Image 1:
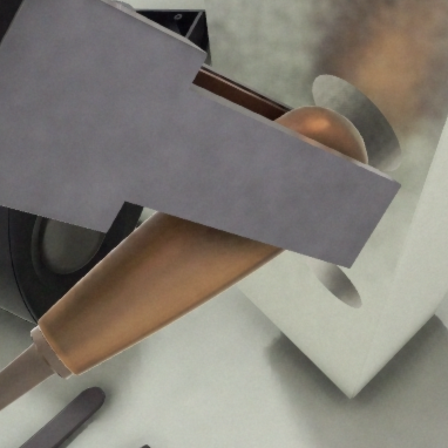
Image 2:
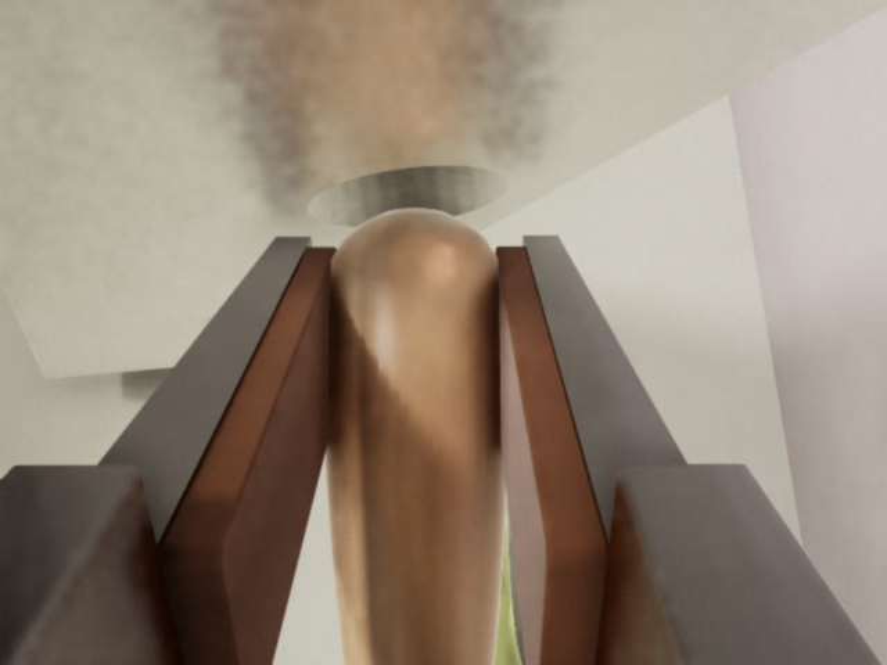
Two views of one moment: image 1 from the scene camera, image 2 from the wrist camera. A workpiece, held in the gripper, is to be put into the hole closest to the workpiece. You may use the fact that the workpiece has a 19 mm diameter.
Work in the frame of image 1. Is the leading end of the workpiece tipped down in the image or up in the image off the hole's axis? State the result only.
down
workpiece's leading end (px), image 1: (353, 130)
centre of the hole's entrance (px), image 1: (355, 123)
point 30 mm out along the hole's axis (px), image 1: (229, 236)
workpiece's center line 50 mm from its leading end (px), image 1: (114, 309)
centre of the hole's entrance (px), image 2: (408, 200)
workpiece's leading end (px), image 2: (415, 211)
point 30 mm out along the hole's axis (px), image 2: (446, 488)
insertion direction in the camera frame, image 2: [-0.13, -0.99, 0.10]
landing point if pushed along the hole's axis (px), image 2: (414, 200)
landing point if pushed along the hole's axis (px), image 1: (358, 126)

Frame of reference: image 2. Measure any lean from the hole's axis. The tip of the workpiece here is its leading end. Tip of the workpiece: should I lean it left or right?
Left.
